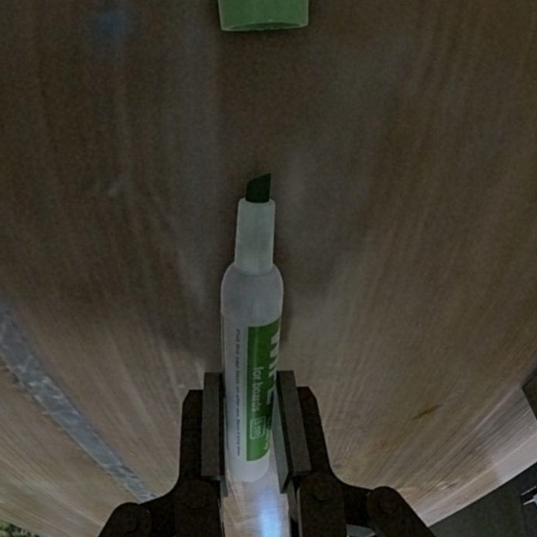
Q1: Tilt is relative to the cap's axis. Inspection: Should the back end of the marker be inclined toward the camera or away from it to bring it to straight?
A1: The back end should be inclined 8° away from the camera.
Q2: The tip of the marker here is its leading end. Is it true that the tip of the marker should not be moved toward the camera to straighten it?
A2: No
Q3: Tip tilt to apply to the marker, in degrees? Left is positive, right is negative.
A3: +8°
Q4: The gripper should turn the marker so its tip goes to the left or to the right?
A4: So the tip goes to the left.
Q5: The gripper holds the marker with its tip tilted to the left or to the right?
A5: The tip is tilted to the right.
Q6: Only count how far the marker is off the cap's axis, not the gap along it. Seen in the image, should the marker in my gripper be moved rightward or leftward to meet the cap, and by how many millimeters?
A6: Rightward, 2 mm
